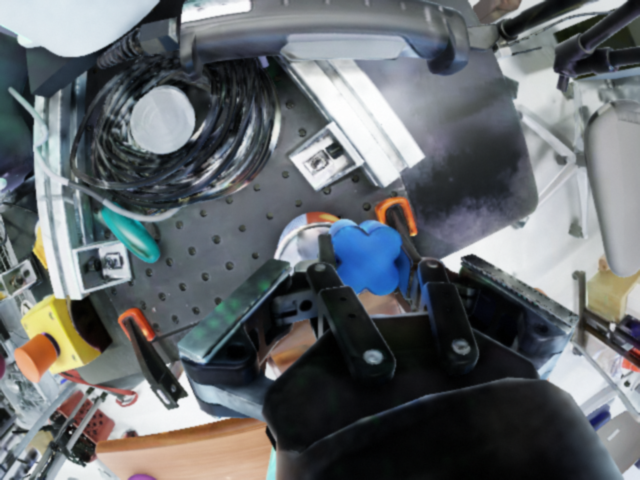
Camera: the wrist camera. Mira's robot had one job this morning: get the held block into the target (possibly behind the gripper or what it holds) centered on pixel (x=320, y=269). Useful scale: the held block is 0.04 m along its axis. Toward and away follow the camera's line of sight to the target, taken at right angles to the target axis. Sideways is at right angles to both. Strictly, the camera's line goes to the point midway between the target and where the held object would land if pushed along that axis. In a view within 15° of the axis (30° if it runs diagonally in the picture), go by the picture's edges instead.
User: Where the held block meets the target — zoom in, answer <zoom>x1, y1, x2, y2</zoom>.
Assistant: <zoom>250, 110, 540, 400</zoom>
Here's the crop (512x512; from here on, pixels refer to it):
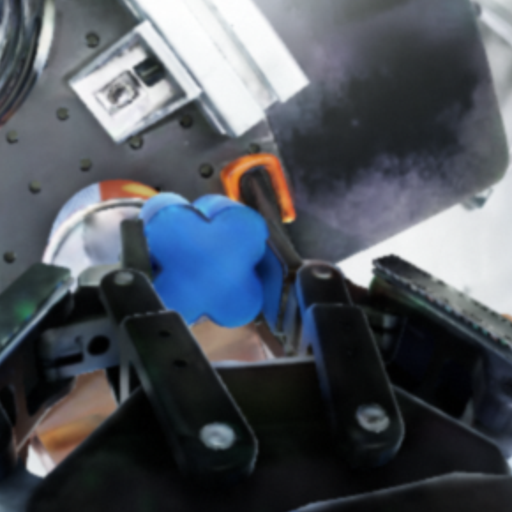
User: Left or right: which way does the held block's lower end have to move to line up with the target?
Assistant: left
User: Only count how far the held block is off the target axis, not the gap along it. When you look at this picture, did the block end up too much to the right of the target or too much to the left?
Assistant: right
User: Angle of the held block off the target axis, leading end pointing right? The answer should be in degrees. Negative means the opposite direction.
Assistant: 1
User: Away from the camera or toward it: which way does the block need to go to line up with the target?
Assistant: away
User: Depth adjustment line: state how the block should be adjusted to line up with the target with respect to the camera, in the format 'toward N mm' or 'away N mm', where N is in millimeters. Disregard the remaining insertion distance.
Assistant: away 5.5 mm
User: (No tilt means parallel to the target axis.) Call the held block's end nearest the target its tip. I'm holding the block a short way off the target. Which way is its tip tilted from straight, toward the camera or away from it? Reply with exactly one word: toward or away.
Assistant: away
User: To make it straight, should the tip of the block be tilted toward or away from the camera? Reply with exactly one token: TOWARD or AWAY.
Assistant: TOWARD
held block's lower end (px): [188, 244]
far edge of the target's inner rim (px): [155, 344]
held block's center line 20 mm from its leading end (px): [197, 254]
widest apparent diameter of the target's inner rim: 151 px
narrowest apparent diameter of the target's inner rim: 142 px
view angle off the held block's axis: 13°
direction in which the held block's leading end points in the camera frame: [-0.01, -0.15, 0.99]
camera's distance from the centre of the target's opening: 20.5 cm
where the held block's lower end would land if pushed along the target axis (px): [185, 239]
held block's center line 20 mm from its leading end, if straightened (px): [200, 259]
